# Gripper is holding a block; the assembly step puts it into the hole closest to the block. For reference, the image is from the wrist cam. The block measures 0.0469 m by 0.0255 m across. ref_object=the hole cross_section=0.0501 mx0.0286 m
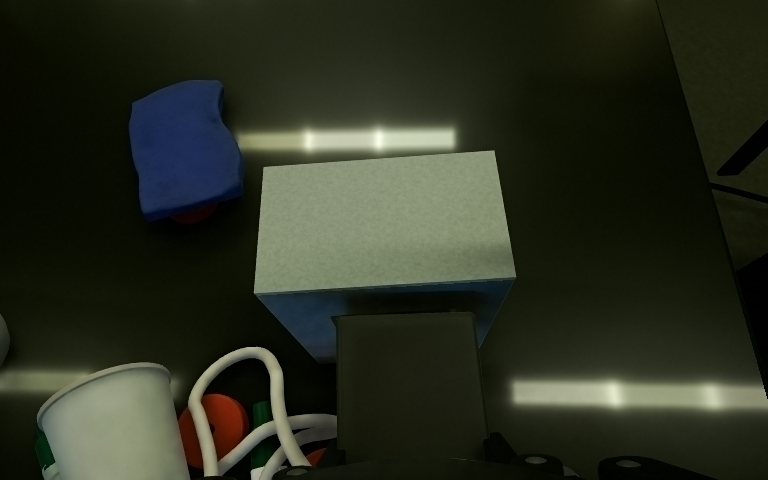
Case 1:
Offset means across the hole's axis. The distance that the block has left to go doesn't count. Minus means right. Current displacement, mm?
-3 mm

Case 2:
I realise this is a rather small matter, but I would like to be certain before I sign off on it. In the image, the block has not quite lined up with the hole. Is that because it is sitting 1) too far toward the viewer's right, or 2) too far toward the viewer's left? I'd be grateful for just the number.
1

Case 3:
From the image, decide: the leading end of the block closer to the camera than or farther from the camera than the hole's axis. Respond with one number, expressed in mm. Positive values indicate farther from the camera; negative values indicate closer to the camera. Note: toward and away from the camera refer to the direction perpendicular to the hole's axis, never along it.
-28

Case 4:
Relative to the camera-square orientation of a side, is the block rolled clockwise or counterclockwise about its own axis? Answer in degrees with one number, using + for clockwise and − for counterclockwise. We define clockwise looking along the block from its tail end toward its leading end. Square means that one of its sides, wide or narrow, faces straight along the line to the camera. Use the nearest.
6

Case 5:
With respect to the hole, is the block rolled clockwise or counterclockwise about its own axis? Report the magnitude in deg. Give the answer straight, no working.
7 degrees clockwise

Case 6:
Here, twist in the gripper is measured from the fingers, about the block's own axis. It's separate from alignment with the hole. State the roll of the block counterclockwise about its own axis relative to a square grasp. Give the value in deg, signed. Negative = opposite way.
-7

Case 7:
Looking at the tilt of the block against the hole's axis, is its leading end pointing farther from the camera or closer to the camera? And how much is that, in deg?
2 degrees closer

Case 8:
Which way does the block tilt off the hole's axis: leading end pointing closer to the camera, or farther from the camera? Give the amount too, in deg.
2 degrees closer
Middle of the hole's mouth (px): [394, 322]
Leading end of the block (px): [402, 322]
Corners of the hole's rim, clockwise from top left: [329, 316], [457, 308], [452, 327], [339, 334]
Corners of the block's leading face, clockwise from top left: [335, 314], [475, 310], [459, 328], [338, 332]
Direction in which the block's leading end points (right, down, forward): [-0.05, -0.91, 0.40]
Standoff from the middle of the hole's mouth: 8 mm
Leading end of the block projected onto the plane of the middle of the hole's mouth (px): [401, 301]
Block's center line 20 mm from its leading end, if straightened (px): [406, 379]
